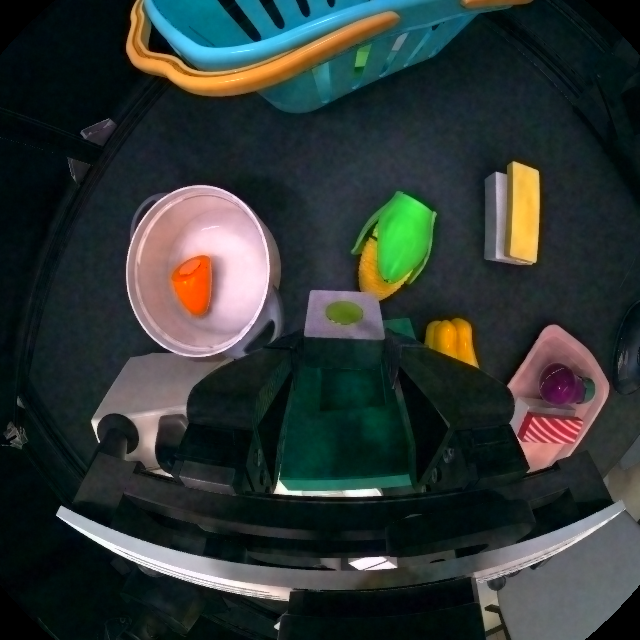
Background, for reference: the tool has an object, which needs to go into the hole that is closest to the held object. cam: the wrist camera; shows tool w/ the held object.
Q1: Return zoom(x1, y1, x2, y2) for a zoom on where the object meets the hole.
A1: zoom(250, 300, 430, 480)
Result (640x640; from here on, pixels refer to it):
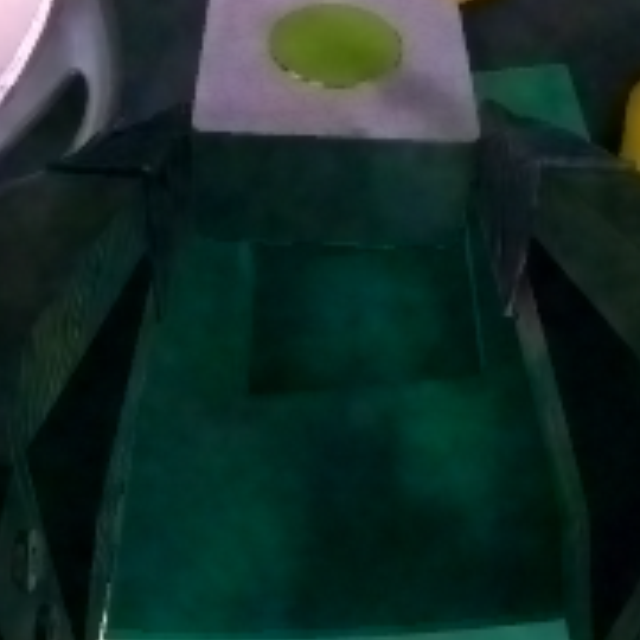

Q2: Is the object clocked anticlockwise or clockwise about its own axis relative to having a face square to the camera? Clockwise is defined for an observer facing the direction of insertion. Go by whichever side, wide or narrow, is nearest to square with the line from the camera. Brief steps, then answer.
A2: Across its leading end, its midline runs from (205, 148) to (446, 157)
Square to the camera, that would run from (206, 143) to (447, 163)
So it's rolled about 3° anticlockwise
Answer: anticlockwise

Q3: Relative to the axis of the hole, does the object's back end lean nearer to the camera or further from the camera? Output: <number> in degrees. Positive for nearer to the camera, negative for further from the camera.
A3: 4

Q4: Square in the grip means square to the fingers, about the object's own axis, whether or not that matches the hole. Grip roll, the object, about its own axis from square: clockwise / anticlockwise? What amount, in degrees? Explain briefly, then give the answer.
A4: Across its leading end, its midline runs from (205, 148) to (446, 157)
Square in the fingers, that would run from (205, 149) to (446, 156)
So it's rolled about 1° clockwise
Answer: 1° clockwise

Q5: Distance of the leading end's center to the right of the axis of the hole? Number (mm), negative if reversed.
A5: -0.7

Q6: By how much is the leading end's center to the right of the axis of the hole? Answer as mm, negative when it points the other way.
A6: -0.7

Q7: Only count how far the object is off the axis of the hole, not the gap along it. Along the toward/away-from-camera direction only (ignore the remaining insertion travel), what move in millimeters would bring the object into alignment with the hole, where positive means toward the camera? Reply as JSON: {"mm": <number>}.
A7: {"mm": 11.2}

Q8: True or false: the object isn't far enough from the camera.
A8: False
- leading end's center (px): (326, 153)
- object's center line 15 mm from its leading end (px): (332, 77)
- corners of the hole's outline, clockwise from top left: (242, 212), (462, 191), (487, 375), (228, 396)
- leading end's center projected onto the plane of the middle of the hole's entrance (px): (341, 237)
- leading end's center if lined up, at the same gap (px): (340, 204)
